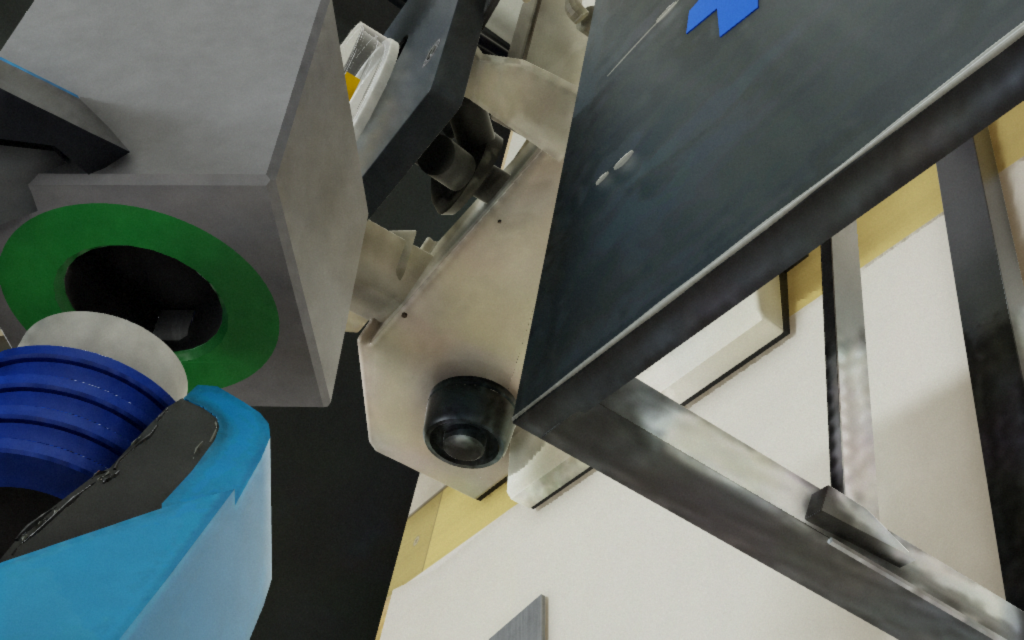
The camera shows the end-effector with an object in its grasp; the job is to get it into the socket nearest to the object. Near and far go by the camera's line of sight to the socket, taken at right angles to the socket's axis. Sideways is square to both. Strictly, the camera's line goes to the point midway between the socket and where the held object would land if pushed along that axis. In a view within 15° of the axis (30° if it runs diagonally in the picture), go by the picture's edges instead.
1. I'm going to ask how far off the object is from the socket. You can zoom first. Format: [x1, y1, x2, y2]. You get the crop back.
[0, 180, 460, 640]
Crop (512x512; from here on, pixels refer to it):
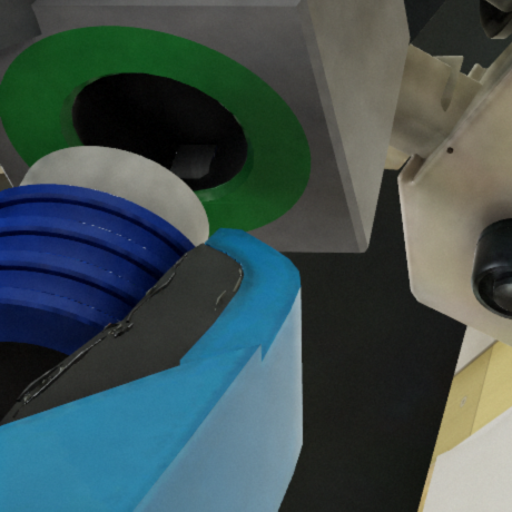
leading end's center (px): (118, 210)
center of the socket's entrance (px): (157, 140)
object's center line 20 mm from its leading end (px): (78, 296)
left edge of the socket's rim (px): (64, 109)
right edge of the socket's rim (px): (246, 170)
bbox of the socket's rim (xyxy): [63, 74, 249, 199]
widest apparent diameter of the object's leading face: 192 px
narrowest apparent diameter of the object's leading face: 120 px
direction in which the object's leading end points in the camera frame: [0.03, -0.67, 0.74]
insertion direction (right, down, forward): [0.03, -0.73, 0.68]
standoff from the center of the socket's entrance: 21.3 mm
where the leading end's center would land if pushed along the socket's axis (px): (151, 123)
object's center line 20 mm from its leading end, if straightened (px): (82, 304)
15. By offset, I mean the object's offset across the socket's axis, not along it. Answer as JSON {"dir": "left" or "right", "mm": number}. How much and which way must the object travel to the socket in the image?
{"dir": "right", "mm": 2.1}
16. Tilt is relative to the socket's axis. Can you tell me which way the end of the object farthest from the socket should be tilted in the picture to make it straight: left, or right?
Right
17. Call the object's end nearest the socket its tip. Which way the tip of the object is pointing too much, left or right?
It points too much to the right.
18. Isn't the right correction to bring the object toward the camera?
No
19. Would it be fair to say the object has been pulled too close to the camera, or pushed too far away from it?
pulled
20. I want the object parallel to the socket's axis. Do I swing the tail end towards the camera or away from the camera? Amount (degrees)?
5 deg away
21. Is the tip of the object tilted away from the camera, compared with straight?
Yes
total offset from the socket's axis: 4.6 mm
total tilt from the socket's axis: 5 deg
